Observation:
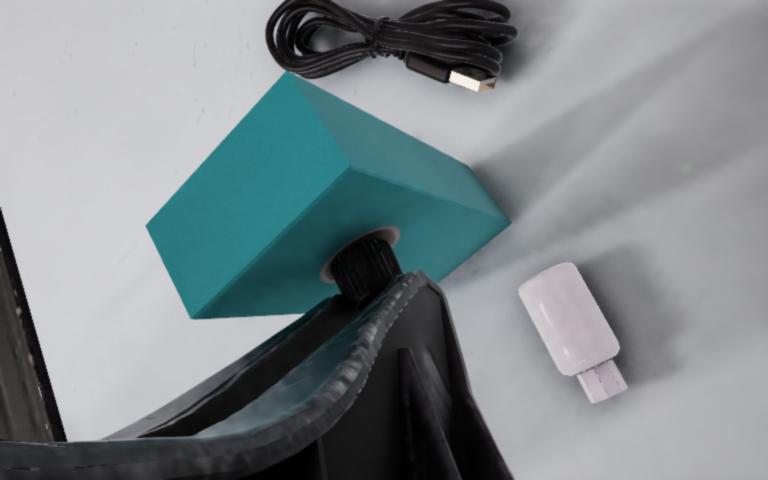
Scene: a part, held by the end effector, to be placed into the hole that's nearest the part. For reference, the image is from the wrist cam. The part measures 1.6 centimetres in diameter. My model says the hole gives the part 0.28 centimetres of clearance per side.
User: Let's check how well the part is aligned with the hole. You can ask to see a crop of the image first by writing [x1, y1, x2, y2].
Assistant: [260, 190, 420, 350]
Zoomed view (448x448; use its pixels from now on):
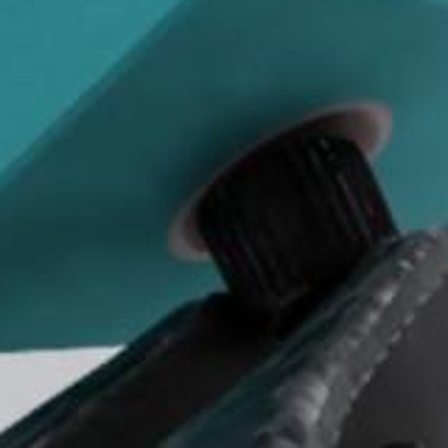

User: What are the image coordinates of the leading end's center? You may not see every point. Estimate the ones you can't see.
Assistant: (277, 184)

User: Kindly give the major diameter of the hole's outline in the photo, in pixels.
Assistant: 230

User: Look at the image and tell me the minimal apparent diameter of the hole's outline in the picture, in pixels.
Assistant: 81

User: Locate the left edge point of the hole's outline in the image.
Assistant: (184, 245)

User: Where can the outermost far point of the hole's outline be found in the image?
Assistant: (302, 215)

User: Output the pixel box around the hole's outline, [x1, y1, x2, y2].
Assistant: [181, 110, 380, 251]

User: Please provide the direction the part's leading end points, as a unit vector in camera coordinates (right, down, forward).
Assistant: [-0.42, -0.83, 0.37]

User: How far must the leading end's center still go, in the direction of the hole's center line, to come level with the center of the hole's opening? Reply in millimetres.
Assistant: 3.3 mm

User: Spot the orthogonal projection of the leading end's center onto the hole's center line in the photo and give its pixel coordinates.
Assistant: (300, 211)

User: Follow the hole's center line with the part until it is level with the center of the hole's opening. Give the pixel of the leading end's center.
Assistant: (258, 154)

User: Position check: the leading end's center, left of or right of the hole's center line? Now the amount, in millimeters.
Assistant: 0.5 mm left

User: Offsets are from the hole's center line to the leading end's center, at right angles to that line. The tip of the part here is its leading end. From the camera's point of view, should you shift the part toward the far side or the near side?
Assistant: The far side

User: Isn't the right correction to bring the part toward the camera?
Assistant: No

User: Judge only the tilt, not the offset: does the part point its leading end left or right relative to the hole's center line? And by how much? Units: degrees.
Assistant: 6 degrees right

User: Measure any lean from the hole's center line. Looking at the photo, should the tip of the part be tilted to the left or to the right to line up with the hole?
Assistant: To the left.
